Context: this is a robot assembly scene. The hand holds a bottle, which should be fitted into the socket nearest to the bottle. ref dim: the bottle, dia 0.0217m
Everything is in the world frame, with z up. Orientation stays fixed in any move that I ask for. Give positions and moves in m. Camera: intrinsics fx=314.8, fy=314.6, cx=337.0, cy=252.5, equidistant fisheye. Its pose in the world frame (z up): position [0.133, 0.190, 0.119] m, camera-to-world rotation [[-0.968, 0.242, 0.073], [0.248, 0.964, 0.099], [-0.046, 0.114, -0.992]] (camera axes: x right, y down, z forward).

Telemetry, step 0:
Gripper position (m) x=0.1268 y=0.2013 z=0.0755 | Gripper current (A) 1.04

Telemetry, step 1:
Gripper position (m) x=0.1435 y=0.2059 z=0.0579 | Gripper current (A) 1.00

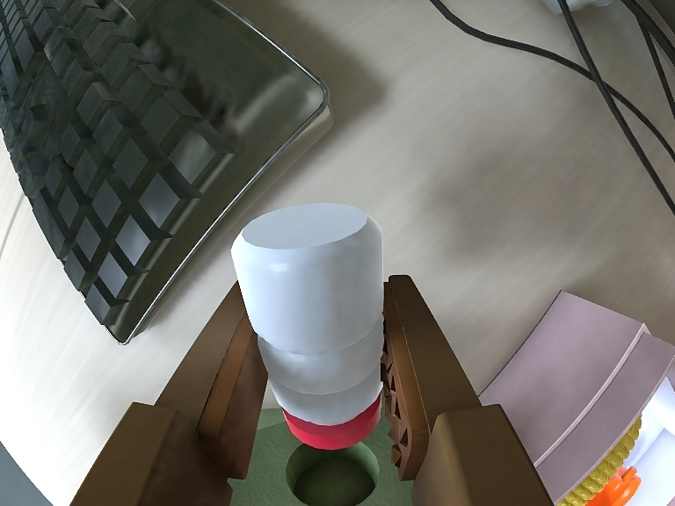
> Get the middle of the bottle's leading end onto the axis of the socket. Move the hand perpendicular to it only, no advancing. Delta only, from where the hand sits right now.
x=0.0012 y=0.0012 z=0.0051
